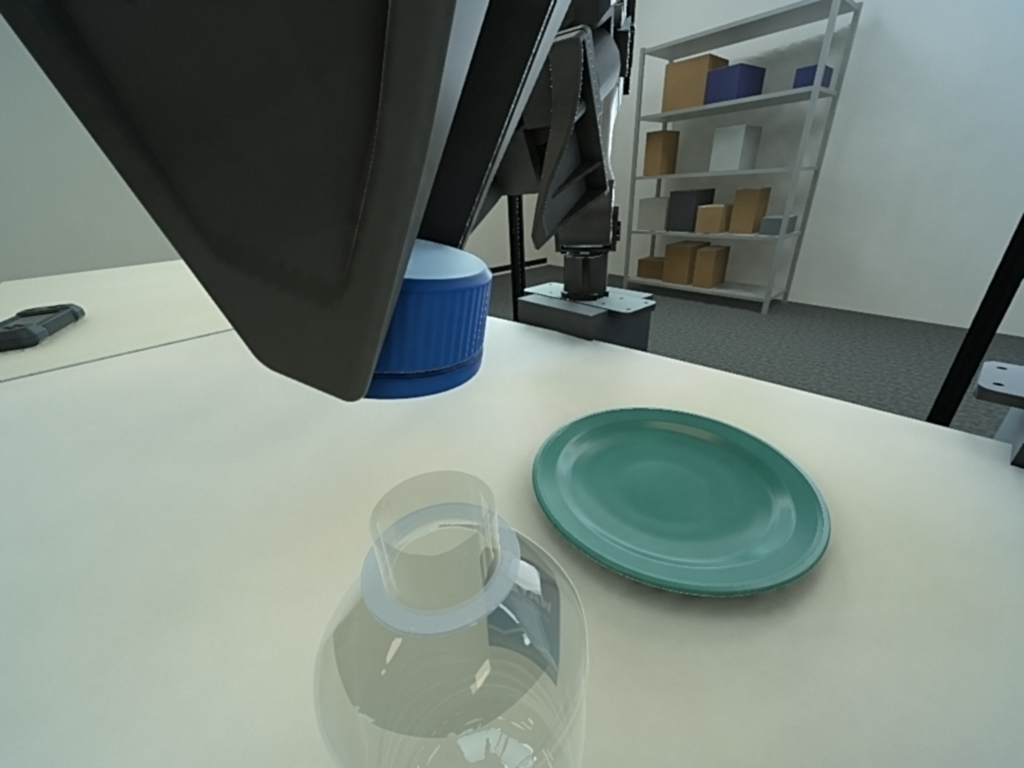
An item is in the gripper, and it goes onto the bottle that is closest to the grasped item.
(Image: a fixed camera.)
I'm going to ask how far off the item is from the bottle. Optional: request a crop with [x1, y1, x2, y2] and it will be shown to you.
[170, 150, 610, 590]
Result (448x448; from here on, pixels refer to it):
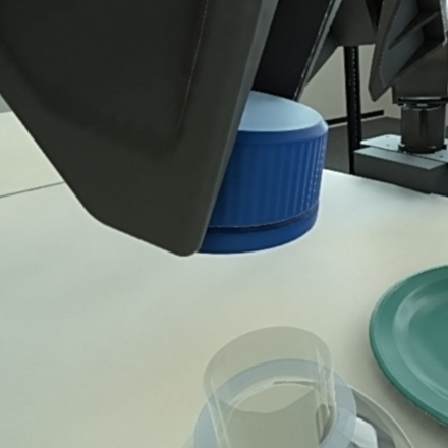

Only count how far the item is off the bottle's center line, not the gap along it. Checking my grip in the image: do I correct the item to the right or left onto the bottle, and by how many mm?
Right, 3 mm

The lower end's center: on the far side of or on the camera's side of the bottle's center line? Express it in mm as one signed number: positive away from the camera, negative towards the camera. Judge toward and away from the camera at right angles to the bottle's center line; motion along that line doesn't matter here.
1

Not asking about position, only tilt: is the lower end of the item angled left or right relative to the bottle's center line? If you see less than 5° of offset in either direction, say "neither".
Left

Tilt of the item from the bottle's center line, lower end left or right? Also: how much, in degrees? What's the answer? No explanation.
Left, 11°

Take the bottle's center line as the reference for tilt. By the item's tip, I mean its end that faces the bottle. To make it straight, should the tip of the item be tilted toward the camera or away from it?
The tip should be tilted 5° toward the camera.
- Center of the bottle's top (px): [268, 366]
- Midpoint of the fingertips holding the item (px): [195, 193]
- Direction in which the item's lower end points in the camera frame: [-0.17, 0.88, 0.45]
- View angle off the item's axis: 66°
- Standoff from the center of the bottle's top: 33 mm
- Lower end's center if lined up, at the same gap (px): [239, 204]
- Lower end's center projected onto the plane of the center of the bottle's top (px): [251, 366]
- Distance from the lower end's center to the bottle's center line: 3 mm
